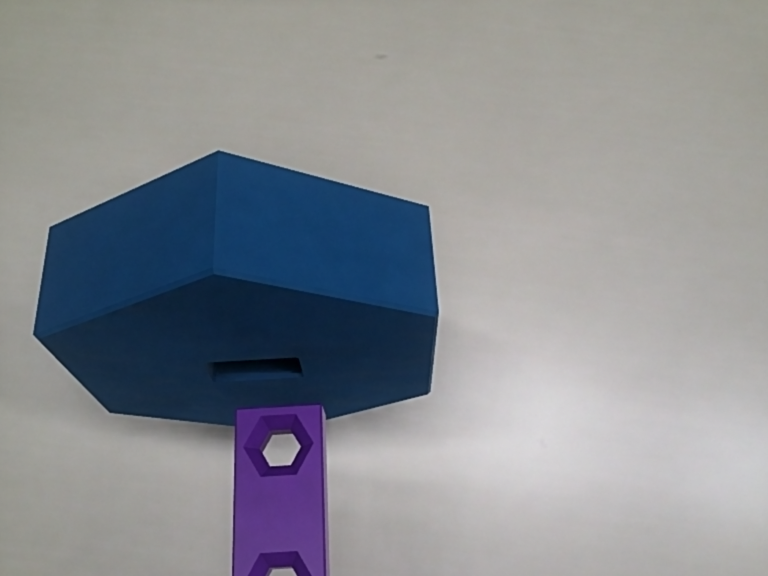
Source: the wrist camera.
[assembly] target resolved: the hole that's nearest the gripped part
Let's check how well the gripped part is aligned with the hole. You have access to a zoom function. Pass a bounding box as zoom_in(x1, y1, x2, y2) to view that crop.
zoom_in(50, 166, 460, 576)
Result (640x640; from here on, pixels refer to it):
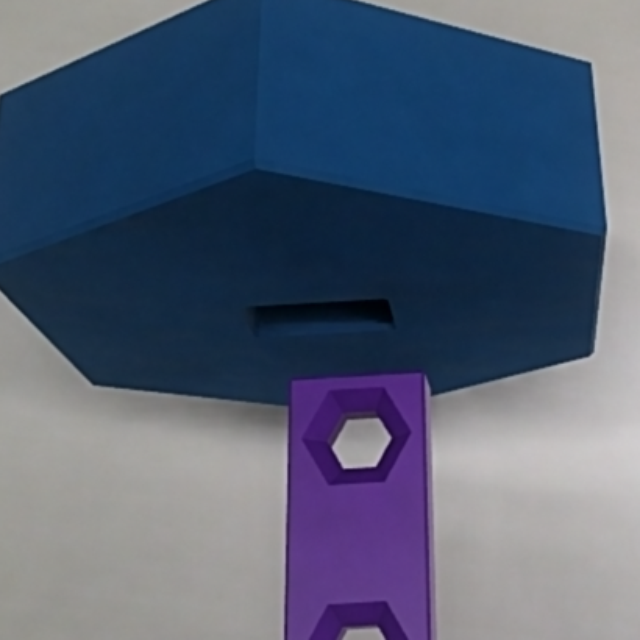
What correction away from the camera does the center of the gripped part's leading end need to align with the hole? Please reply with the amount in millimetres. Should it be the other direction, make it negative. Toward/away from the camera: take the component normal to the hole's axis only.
6.5
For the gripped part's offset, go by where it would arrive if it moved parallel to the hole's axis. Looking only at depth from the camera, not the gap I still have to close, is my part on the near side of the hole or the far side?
It's on the near side.
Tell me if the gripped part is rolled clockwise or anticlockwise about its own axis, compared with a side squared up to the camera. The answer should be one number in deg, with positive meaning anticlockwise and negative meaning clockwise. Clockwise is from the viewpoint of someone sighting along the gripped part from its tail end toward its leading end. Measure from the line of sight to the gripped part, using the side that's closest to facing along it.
8
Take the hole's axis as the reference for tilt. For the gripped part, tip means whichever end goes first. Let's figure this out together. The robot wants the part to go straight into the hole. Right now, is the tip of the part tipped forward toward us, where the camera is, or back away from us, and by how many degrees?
Forward toward us, 3 degrees.
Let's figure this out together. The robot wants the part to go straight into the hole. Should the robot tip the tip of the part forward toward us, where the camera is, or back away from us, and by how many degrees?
Back away from us, 3 degrees.
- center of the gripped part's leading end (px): (361, 382)
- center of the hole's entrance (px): (319, 318)
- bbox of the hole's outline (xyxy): [237, 298, 396, 337]
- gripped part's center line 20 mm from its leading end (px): (362, 614)
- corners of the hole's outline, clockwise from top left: (237, 307), (387, 298), (396, 329), (255, 337)
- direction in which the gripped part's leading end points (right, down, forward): [-0.05, -0.91, 0.40]
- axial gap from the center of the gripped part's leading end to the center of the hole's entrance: 8.8 mm
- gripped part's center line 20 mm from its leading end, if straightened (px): (360, 612)
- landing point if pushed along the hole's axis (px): (361, 292)
